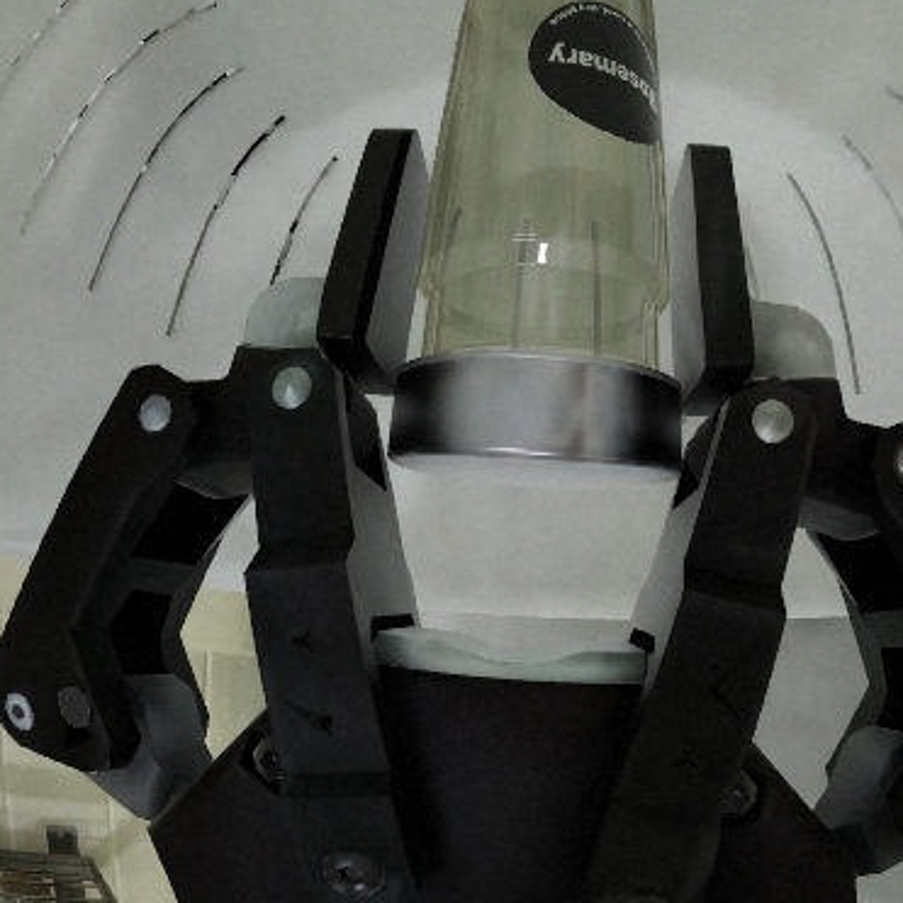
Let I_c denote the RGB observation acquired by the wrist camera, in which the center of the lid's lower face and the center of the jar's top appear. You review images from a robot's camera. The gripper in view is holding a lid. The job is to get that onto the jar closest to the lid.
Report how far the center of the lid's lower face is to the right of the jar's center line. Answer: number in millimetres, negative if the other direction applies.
0
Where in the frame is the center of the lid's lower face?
[538, 389]
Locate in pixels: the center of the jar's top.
[539, 379]
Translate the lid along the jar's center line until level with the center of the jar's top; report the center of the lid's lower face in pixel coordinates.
[539, 375]
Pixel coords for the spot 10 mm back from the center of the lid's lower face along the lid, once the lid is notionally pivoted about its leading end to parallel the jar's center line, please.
[535, 452]
